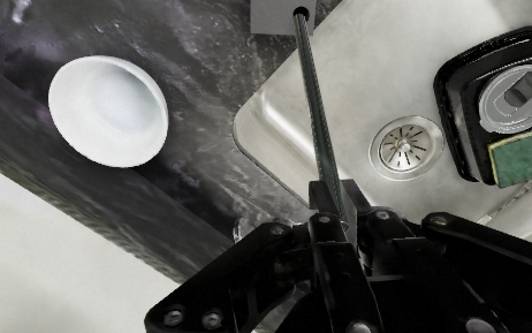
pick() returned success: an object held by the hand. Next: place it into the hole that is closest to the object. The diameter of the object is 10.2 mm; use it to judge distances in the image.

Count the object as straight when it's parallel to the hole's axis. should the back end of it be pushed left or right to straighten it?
left
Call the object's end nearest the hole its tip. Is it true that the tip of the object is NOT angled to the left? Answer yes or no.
no
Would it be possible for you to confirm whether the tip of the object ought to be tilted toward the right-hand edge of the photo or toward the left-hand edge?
It ought to be tilted toward the right-hand edge.
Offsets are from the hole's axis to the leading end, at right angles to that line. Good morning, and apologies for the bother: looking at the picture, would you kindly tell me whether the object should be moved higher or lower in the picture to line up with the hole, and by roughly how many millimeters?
Higher, by 3 mm
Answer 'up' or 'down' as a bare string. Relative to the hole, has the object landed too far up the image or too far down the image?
down
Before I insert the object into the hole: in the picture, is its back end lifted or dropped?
Dropped
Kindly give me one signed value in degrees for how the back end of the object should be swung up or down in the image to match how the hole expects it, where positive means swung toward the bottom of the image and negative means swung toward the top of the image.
-17°
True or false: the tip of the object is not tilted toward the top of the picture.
False
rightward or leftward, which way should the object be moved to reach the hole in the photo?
rightward
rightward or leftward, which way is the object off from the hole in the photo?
leftward
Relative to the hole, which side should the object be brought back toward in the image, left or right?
Right
